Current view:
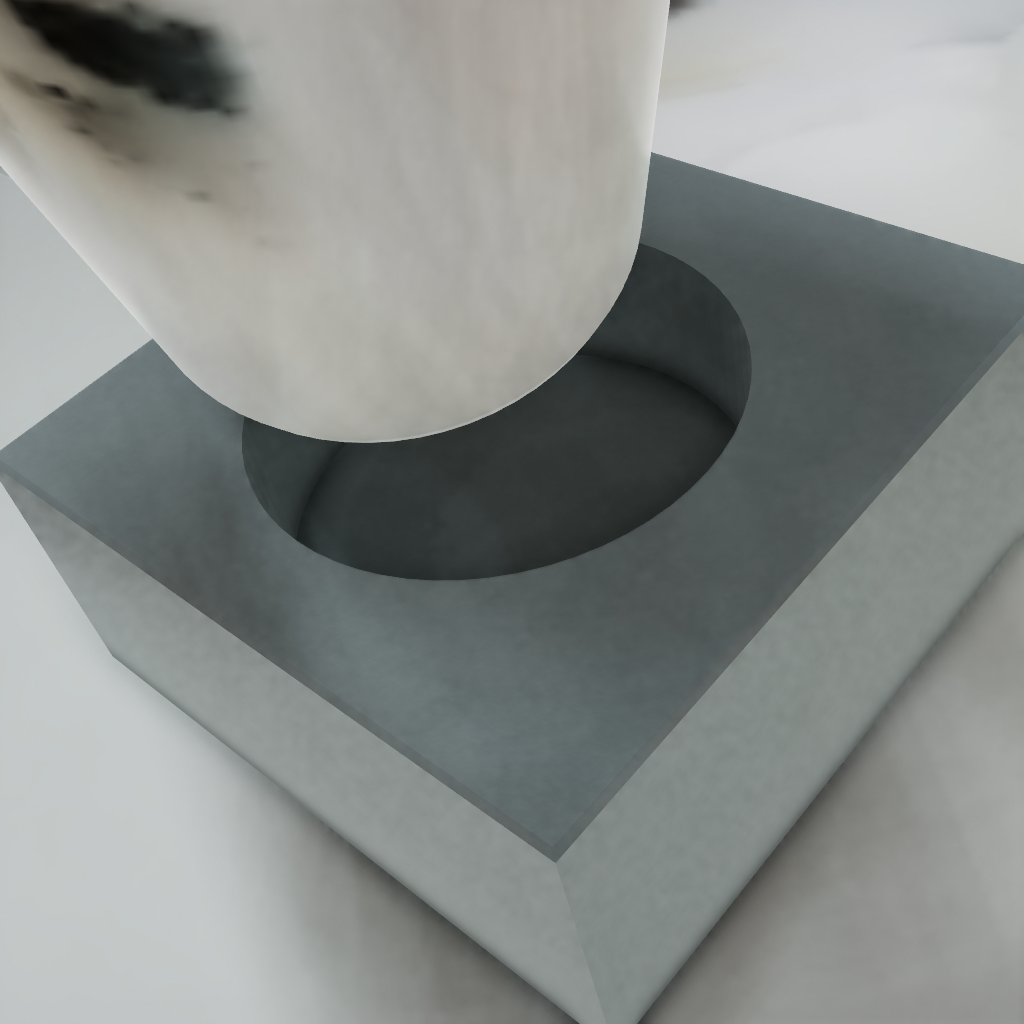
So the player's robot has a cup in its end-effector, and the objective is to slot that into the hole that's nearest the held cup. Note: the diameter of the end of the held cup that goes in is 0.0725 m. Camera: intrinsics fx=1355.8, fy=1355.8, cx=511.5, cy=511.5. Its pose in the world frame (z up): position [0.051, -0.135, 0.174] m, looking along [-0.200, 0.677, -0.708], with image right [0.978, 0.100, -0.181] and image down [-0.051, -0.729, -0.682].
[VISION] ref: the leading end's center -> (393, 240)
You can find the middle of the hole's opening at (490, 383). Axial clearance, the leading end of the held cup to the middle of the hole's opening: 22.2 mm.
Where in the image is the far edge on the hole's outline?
(449, 244)
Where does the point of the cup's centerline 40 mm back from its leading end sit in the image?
(323, 13)
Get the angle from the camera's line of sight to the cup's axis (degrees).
40°
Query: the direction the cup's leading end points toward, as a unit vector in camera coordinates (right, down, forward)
[0.11, 0.45, 0.89]
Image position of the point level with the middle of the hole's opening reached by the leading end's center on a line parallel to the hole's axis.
(429, 364)
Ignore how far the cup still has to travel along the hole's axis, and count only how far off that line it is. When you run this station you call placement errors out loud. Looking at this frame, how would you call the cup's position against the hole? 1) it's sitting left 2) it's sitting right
1
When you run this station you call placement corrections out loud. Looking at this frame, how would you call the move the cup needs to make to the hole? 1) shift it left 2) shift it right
2
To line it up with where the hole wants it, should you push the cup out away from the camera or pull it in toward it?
Pull in
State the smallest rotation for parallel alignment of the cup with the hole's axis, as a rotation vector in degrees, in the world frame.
[-17, -5, 0]
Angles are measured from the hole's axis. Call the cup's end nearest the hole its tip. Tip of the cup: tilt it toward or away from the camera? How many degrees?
Toward, 17°
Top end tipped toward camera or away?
toward
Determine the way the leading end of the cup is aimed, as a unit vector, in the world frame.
[-0.09, 0.29, -0.95]
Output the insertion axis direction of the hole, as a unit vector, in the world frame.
[0.00, 0.00, -1.00]
